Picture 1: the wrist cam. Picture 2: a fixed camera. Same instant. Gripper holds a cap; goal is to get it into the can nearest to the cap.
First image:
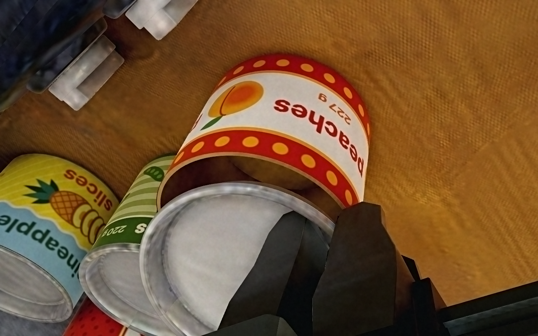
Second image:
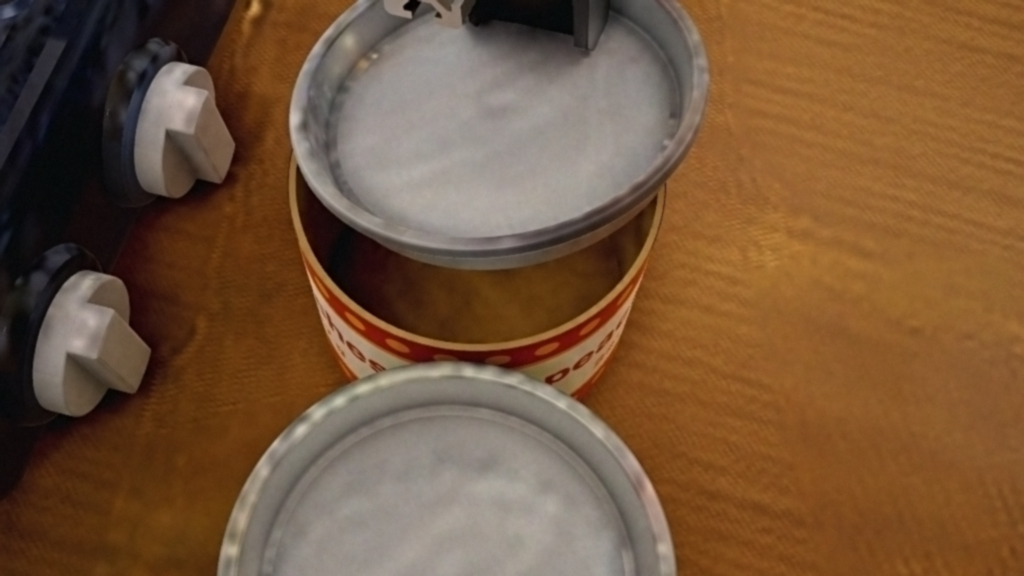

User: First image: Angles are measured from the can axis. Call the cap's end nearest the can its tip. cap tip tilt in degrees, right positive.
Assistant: 3.6

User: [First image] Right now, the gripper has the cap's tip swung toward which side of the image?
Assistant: Right
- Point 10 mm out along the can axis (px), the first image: [245, 255]

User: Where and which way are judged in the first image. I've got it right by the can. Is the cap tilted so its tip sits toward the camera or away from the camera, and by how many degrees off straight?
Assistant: Tip away from the camera, 15.8°
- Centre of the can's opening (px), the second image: [477, 175]

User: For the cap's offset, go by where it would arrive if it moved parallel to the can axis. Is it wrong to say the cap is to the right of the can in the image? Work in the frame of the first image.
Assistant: No

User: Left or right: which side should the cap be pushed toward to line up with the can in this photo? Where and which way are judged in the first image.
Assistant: left
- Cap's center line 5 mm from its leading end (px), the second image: [499, 102]
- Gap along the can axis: 14.0 mm
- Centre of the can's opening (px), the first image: [253, 230]
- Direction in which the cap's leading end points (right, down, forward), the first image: [0.23, -0.44, 0.87]
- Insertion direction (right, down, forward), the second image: [-0.03, 0.39, 0.92]
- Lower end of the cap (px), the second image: [503, 123]
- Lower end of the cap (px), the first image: [256, 270]
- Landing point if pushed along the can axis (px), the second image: [501, 164]
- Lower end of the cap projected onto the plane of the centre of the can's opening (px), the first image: [267, 233]
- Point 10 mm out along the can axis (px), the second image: [478, 147]
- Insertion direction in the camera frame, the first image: [0.24, -0.67, 0.70]
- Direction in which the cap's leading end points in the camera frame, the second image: [0.13, 0.58, 0.80]
